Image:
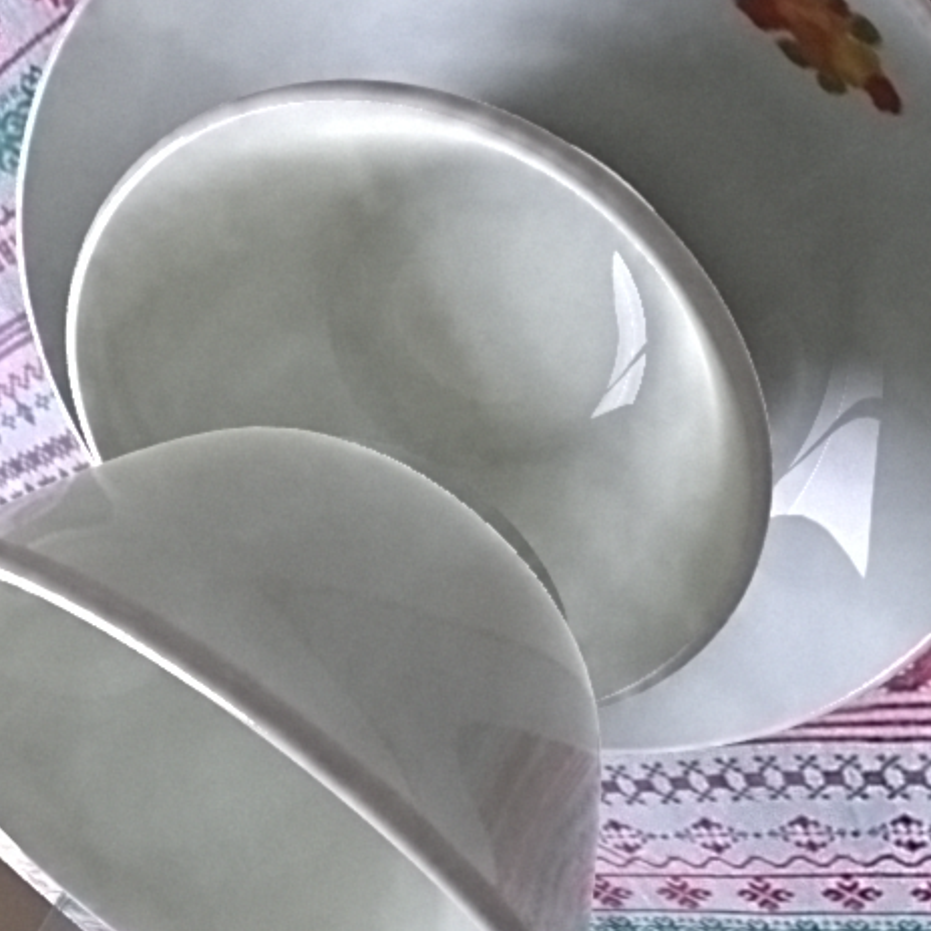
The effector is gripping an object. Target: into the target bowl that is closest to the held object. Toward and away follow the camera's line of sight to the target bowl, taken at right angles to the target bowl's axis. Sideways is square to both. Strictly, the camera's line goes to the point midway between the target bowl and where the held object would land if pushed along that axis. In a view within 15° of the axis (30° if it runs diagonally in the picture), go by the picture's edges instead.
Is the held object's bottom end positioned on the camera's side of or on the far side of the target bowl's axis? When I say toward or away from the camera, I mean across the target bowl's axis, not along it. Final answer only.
Far side

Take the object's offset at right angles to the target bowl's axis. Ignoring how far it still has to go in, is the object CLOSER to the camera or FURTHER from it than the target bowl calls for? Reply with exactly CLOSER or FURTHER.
FURTHER

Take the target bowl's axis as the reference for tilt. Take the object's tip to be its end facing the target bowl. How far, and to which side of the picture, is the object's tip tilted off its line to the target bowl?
7° to the right

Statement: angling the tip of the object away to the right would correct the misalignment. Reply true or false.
false

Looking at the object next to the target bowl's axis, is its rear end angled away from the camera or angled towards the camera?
Away

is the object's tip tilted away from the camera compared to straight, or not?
no

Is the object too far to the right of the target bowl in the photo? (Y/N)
Y

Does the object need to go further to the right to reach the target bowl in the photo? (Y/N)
N
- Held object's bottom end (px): (403, 590)
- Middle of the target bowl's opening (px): (376, 459)
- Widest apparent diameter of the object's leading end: 366 px
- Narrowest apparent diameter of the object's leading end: 215 px
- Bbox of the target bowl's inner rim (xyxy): [78, 107, 740, 707]
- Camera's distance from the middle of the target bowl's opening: 14.6 cm
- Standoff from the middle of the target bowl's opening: 7.1 mm
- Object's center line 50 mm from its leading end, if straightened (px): (249, 873)
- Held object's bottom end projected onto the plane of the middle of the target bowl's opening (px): (422, 559)
